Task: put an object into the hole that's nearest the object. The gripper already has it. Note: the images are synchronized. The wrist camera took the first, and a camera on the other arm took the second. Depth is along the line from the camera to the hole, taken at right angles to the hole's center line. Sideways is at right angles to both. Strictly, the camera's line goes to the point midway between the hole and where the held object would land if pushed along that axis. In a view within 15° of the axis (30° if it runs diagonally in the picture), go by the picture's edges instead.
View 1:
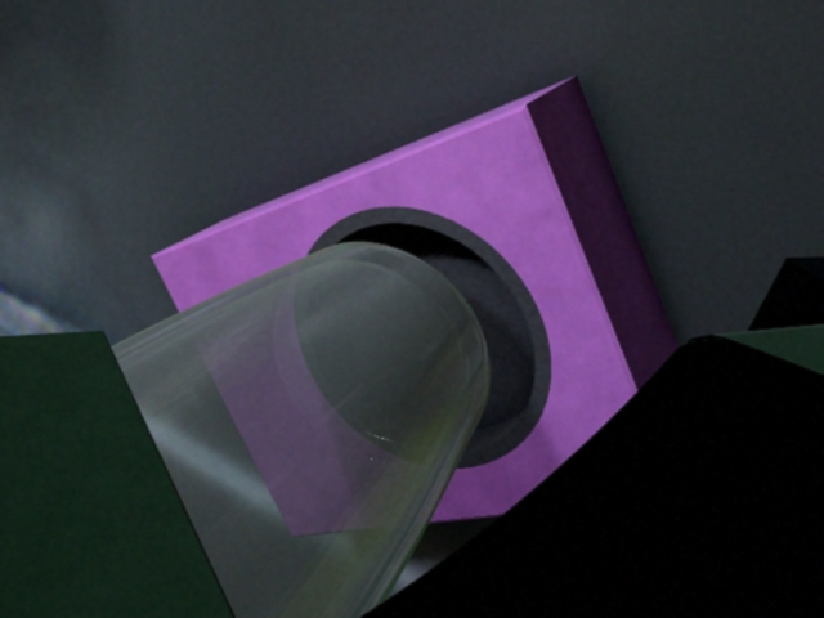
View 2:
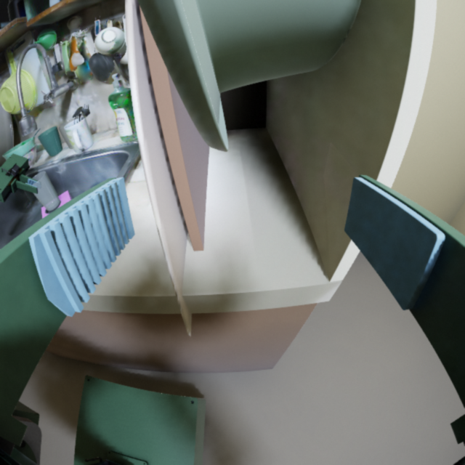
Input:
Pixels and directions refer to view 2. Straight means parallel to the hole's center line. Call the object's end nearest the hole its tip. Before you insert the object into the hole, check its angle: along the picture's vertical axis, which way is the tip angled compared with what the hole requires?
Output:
Up

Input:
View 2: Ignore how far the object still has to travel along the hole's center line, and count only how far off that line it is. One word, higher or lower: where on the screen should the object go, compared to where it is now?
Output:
lower

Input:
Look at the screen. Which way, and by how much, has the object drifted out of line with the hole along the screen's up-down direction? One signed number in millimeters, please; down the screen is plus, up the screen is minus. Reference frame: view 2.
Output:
-5.0 mm

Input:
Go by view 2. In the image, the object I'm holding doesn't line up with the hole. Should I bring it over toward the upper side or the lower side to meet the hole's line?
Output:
lower

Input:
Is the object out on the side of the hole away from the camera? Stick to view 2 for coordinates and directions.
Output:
No

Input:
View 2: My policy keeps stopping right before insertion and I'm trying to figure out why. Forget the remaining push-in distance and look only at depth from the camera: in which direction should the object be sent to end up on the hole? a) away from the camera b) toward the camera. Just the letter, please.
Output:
a

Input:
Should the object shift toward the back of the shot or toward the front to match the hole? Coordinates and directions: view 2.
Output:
Toward the back
